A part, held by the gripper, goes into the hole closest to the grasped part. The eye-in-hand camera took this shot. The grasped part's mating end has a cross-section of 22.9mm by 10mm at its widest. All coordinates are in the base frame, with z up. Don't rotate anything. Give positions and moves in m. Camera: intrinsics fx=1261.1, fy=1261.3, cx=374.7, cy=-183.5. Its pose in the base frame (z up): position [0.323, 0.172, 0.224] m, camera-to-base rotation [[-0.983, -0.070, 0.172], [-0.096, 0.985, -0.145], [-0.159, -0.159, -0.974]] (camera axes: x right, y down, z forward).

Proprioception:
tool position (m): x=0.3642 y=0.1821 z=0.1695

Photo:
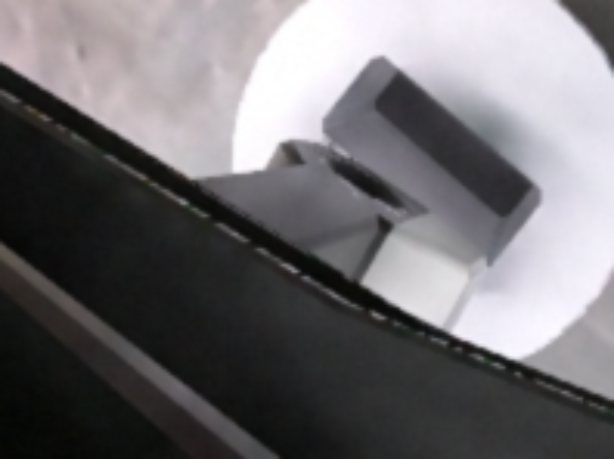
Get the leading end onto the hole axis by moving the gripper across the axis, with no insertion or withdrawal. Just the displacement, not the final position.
x=-0.0042 y=-0.0074 z=0.0000

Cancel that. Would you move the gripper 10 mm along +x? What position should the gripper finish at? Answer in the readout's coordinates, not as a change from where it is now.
x=0.3742 y=0.1821 z=0.1695
